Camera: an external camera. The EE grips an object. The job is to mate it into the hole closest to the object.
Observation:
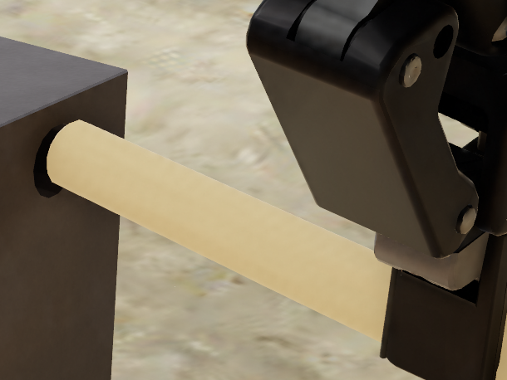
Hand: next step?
Tilt the object's back end 7 deg up in the image, pivoting on its leading end. Move the object 2 mm down in the image and 3 mm farther from the camera. Then slide it straight in.
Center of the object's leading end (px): [64, 150]
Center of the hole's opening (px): [55, 160]
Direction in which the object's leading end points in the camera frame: [-0.80, -0.33, 0.50]
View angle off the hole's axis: 59 deg
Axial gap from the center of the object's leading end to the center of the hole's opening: 3 mm
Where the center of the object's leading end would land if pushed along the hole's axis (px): [52, 146]
